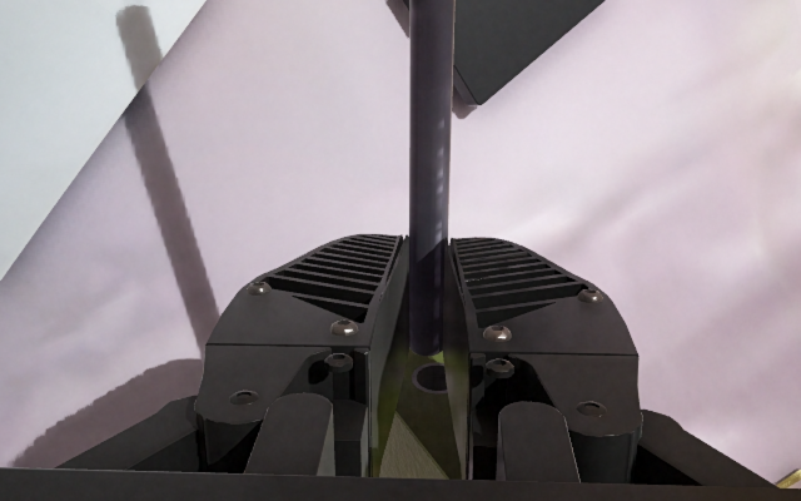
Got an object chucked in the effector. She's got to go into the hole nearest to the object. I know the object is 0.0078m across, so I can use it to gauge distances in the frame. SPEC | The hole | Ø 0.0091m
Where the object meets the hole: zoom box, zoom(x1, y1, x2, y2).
zoom(310, 190, 560, 440)
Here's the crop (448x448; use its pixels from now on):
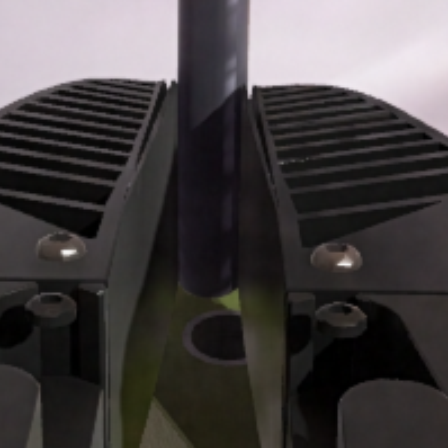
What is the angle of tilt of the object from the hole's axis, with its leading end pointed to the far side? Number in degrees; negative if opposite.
-1
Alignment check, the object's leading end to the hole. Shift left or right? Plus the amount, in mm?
right, 2 mm
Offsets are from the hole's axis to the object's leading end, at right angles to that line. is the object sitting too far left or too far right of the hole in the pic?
too far left
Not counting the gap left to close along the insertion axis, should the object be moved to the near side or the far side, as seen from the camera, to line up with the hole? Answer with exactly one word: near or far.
near
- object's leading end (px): (209, 283)
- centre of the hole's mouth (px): (228, 336)
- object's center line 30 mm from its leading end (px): (212, 60)
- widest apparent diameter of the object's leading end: 64 px
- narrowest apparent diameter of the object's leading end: 36 px
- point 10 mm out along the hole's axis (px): (229, 267)
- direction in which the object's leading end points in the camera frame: [0.00, 0.89, 0.45]
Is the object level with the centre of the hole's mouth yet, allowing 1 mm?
no
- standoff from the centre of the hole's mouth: 5 mm
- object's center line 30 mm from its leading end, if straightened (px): (211, 61)
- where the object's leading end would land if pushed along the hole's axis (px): (208, 317)
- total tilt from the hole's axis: 1 degree
